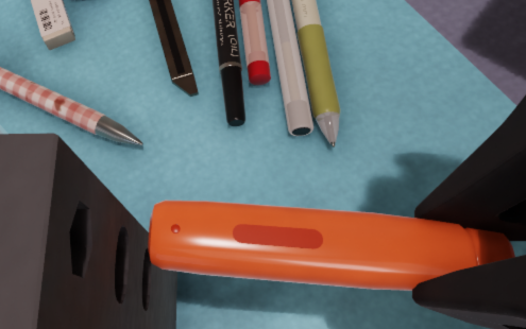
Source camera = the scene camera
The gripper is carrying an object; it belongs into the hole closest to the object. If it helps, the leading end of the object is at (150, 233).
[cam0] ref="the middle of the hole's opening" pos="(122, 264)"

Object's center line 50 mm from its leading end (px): (388, 251)
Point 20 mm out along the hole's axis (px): (212, 268)
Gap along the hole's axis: 6.0 mm
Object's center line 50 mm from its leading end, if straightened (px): (391, 240)
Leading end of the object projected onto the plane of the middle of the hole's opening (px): (124, 232)

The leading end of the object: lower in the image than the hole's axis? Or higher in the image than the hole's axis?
Higher

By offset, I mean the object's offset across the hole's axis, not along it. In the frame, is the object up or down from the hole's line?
It's up from the line in the frame.

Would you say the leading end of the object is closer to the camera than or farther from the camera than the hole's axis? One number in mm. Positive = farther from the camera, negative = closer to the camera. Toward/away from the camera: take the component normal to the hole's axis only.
1.7

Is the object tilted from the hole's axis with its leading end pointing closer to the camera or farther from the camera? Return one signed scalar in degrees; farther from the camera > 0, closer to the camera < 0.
-3
